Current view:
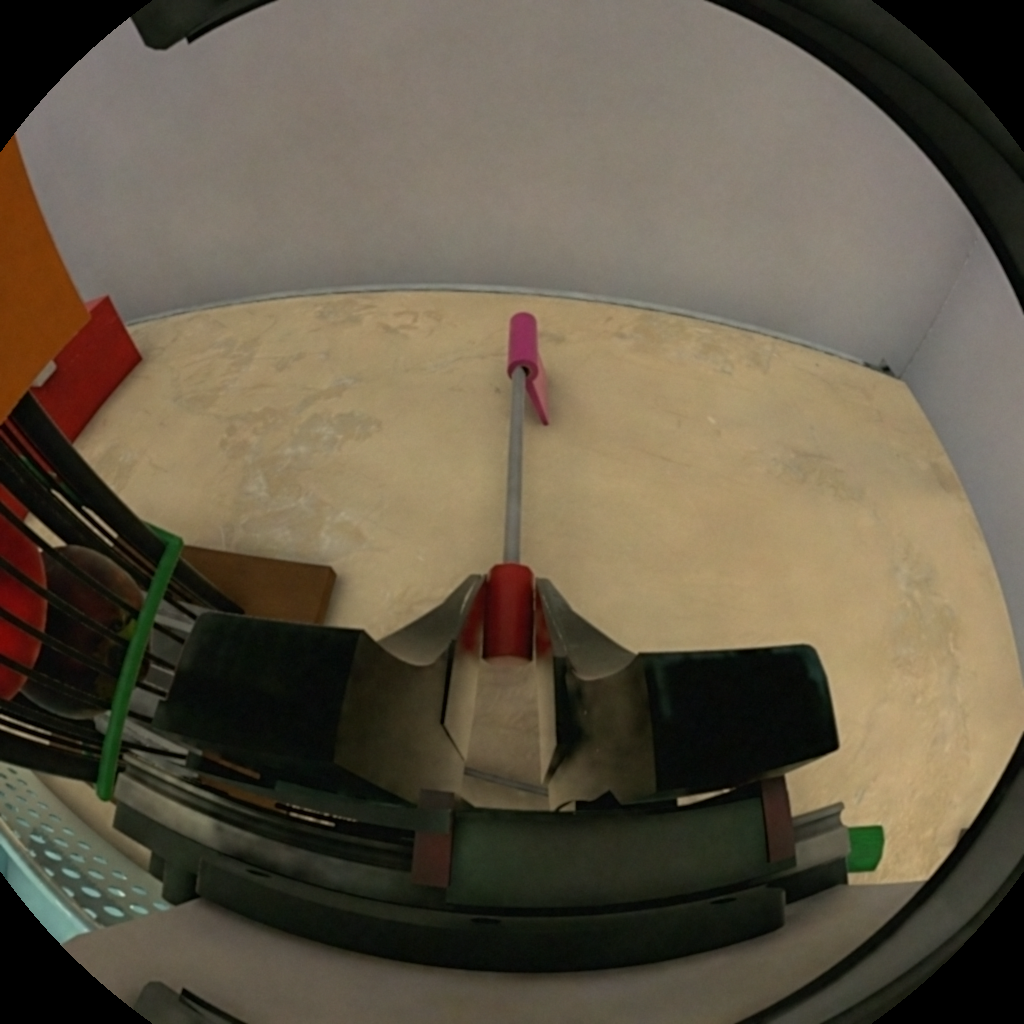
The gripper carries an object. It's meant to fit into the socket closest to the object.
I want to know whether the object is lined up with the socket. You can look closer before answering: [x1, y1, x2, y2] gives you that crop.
[470, 330, 570, 430]
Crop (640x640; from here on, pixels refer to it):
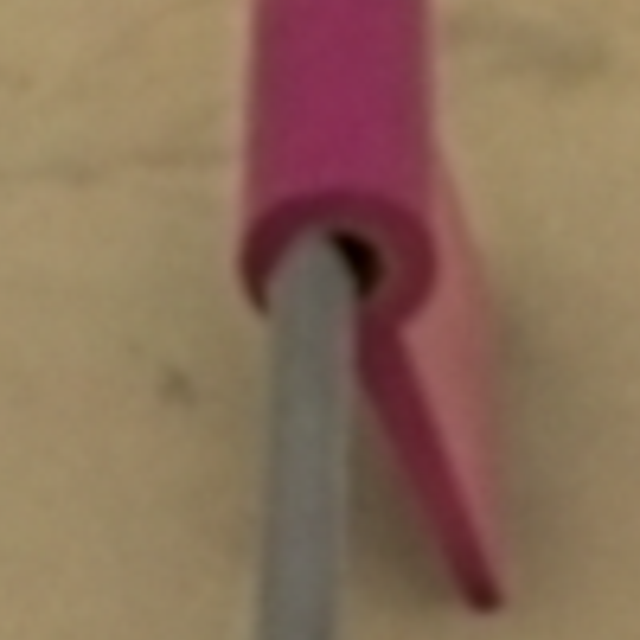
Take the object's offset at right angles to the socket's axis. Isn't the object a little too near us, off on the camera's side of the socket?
Yes
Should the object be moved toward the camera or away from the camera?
away from the camera
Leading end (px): [313, 239]
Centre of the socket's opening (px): [338, 267]
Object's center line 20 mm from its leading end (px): [307, 392]
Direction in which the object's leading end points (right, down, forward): [0.03, -0.83, 0.55]
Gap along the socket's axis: 1.4 mm
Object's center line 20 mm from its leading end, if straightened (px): [309, 390]
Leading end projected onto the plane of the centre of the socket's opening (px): [313, 229]
